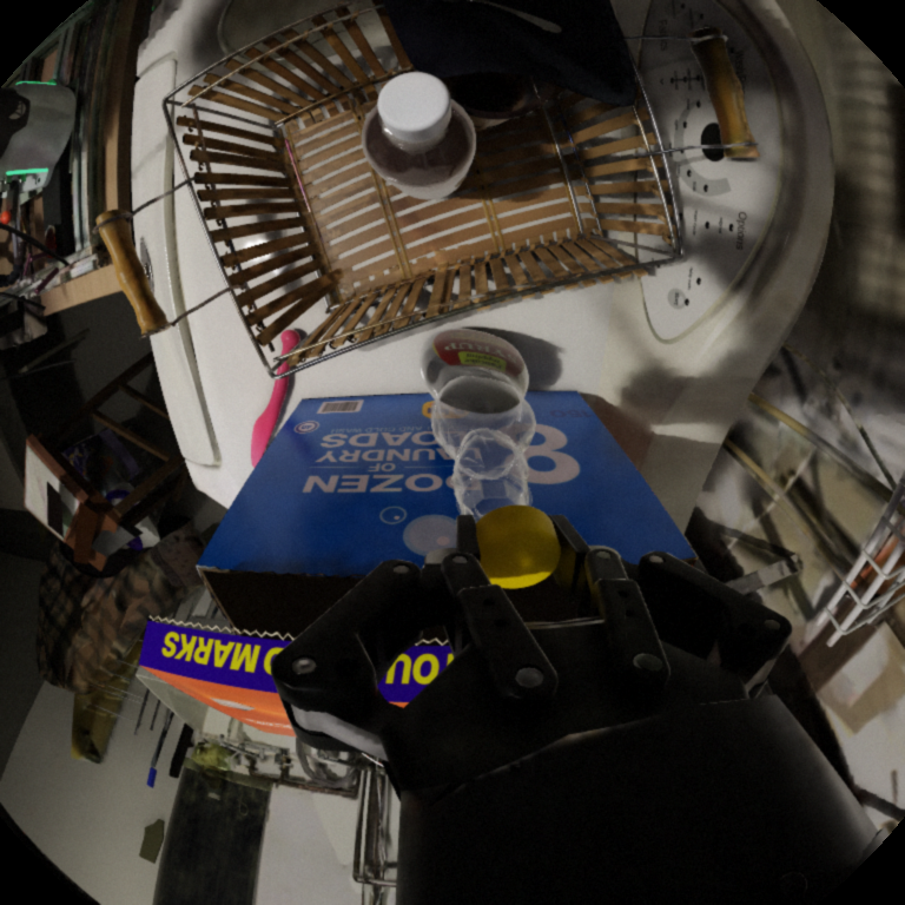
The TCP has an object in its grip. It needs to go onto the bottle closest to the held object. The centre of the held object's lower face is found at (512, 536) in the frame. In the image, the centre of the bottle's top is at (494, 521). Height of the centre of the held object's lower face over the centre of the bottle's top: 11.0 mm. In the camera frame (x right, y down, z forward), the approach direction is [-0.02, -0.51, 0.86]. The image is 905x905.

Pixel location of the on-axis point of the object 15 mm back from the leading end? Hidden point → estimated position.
(518, 562)
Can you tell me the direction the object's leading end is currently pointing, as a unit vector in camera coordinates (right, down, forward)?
[-0.03, -0.53, 0.85]
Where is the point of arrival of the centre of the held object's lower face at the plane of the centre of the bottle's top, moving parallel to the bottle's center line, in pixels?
(509, 519)
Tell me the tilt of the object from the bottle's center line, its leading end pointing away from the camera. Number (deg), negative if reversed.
-1
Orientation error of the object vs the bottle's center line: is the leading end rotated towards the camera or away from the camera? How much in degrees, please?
Towards, 1°
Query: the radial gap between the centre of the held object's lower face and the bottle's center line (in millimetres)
7 mm
